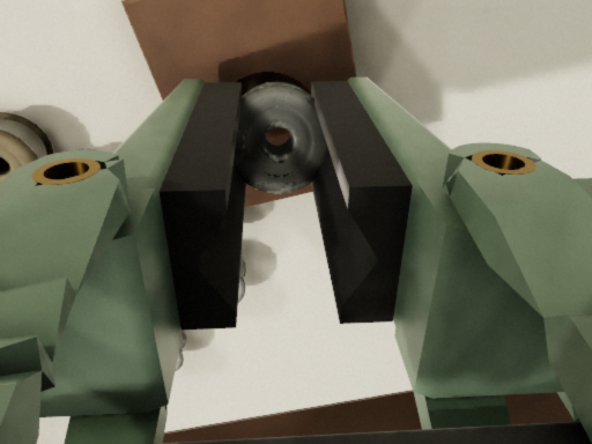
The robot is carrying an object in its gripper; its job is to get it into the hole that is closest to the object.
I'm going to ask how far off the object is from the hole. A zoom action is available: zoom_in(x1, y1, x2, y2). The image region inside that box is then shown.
zoom_in(190, 0, 410, 220)
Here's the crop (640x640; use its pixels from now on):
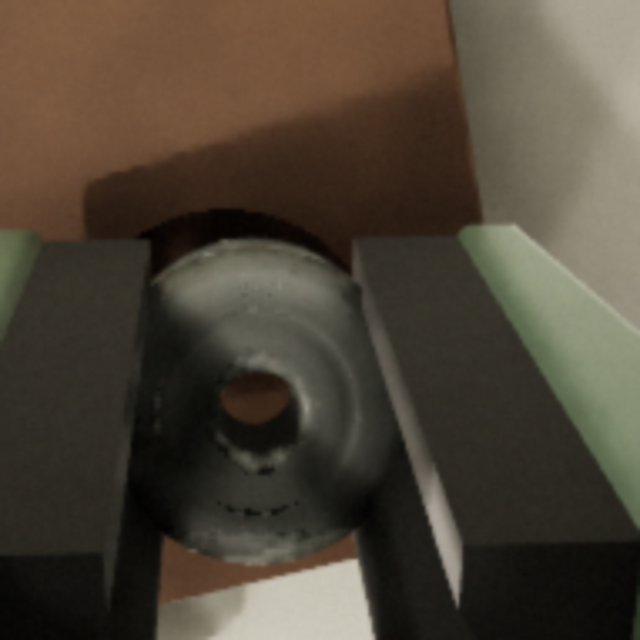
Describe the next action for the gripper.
Swing the object's back end 15.6 deg farther from the camera, pivoting on its leading end. Shift the object 1.9 mm left. Then push it straight in.
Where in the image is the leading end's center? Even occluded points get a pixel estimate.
[253, 385]
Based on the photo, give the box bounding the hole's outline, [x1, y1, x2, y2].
[74, 209, 377, 495]
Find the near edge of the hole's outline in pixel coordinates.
[216, 209]
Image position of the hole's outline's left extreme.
[75, 371]
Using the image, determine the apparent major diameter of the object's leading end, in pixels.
288
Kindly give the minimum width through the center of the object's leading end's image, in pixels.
283
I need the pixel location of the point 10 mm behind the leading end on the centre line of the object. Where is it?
[257, 409]
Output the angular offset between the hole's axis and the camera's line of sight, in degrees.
23.9
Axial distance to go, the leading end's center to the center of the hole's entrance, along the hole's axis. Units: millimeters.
6.3 mm
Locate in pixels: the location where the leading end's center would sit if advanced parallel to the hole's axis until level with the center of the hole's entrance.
[250, 352]
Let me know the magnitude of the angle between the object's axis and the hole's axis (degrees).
15.6
